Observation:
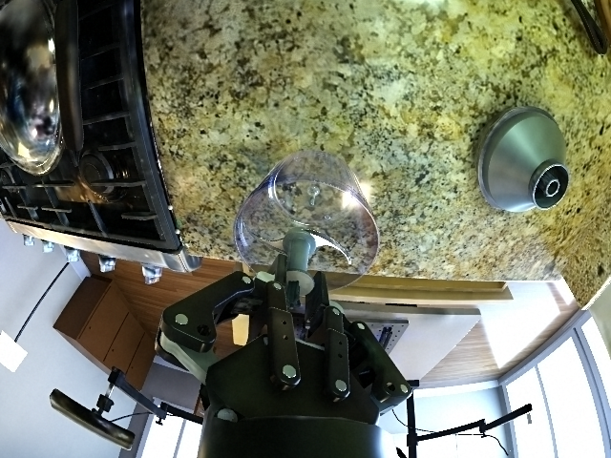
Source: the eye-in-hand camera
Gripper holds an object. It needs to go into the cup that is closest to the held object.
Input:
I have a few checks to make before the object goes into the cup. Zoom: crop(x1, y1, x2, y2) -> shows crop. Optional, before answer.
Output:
crop(170, 80, 460, 370)
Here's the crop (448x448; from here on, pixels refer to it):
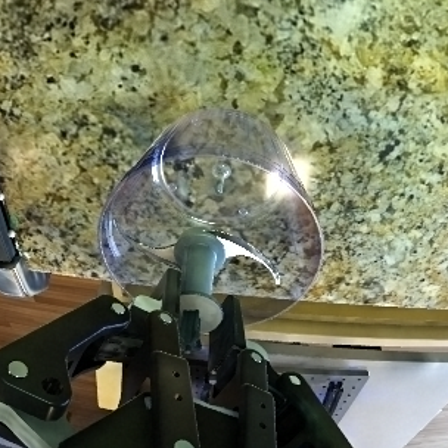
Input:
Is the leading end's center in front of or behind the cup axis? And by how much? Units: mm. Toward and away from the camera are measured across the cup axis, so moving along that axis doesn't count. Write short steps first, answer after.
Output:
Leading end at [200, 244], cup at [208, 255]
Gap along the axis ≈ 1.8 mm
Pushed straight in, it lands at [201, 242]
Its miss has a component of 11.8 px toward the viewer
Scale that way ≈ 1.28 px/mm
Offset = 11.8 / 1.28 = 9.2 mm
Answer: In front, 9.2 mm
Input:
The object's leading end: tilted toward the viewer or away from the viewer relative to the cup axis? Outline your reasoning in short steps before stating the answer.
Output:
Leading end at [200, 244]
50 mm back along its center line: [194, 305]
If it were straight, that would be at [188, 312]
The difference has a component of 6.9 px toward the viewer
At about 1.33 px/mm, that's 6.9 / 1.33 = 5.2 mm
Its back end leans asin(5.2 / 50) = 6° that way, so its leading end points away from the viewer
Answer: Away
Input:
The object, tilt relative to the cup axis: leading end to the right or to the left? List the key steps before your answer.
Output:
Leading end at [200, 244]
50 mm back along its center line: [194, 305]
If it were straight, that would be at [188, 312]
The difference has a component of 5.1 px to the right
At about 2.1 px/mm, that's 5.1 / 2.1 = 2.4 mm
Its back end leans asin(2.4 / 50) = 3° that way, so its leading end points to the left
Answer: Left
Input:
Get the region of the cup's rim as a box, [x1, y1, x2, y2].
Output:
[101, 156, 319, 324]
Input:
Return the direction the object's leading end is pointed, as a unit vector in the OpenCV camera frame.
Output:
[0.04, -0.54, 0.84]
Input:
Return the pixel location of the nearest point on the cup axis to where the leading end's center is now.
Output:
[208, 258]
